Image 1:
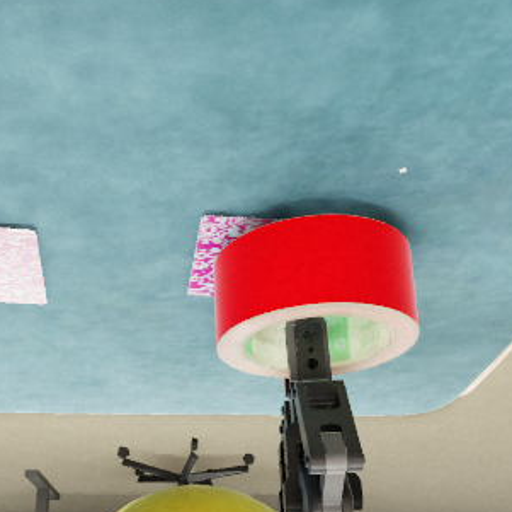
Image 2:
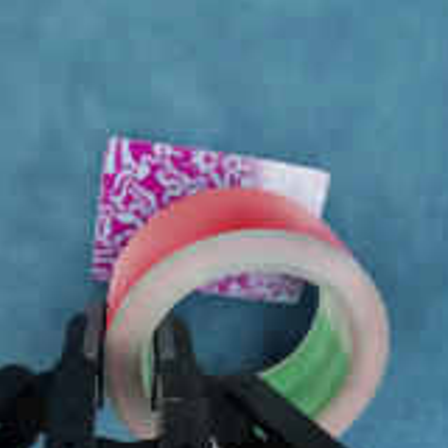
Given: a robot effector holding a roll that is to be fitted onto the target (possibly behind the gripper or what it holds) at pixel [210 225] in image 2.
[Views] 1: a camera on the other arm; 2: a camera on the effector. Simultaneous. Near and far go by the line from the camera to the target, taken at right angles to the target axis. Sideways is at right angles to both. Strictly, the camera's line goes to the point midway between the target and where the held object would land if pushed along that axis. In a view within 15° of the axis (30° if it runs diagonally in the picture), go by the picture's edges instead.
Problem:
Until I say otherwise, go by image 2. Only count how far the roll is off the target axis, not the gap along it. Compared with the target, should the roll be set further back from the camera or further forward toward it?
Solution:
Further forward

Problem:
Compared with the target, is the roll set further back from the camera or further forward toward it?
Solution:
Further back

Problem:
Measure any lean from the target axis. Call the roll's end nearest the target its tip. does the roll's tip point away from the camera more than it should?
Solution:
no

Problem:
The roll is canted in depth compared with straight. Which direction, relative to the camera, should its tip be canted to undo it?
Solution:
Away from the camera

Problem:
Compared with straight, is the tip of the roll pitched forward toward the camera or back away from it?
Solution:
The tip is pitched forward toward the camera.

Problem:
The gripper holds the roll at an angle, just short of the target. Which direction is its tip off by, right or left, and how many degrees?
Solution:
Right, 2 degrees

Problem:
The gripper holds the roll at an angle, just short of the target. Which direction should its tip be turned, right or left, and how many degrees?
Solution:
Left, 2 degrees
